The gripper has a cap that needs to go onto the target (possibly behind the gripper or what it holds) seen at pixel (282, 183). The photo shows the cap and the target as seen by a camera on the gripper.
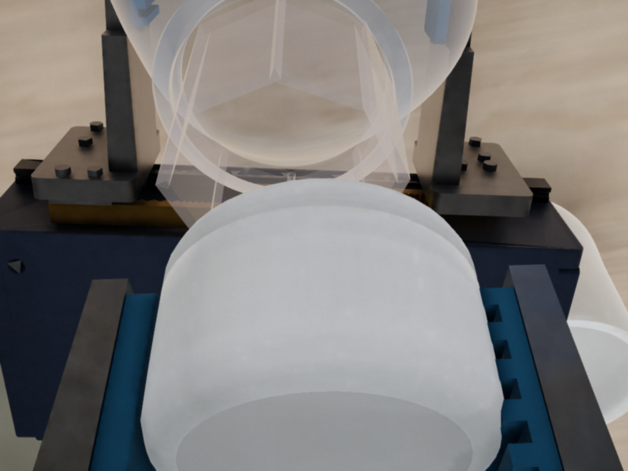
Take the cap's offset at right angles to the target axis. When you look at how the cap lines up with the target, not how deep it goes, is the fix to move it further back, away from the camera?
No

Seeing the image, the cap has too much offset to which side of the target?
The right

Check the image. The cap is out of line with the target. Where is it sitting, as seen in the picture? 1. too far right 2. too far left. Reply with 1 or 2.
1

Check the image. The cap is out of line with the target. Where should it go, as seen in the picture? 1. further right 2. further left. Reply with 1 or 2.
2

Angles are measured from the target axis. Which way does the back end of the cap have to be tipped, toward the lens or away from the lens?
Toward the lens
